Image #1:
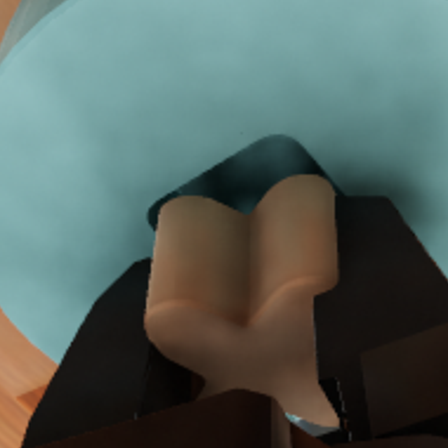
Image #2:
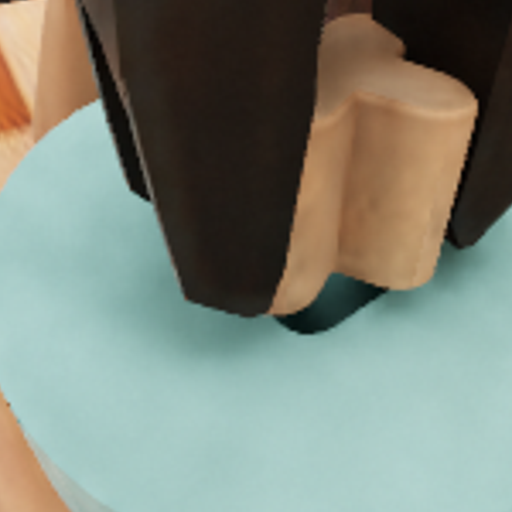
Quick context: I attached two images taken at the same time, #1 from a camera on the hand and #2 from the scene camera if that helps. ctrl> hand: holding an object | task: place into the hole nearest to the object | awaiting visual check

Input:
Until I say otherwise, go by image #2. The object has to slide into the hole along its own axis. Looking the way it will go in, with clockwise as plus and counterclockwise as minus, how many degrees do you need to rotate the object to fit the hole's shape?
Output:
-22.8°
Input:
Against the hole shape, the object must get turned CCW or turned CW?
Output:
CCW
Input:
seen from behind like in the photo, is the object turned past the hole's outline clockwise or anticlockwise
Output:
clockwise
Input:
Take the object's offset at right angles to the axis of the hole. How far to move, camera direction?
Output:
2.8 mm away from the camera.
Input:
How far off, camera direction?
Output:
2.8 mm too close to the camera.
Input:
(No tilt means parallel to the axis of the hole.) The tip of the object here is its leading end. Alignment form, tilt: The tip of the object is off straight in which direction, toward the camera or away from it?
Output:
The tip is off straight by 4.1° toward the camera.
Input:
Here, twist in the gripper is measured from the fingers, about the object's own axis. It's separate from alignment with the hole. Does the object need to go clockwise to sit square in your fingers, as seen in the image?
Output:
No
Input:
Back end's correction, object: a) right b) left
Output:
a
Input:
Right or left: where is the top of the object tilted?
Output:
left
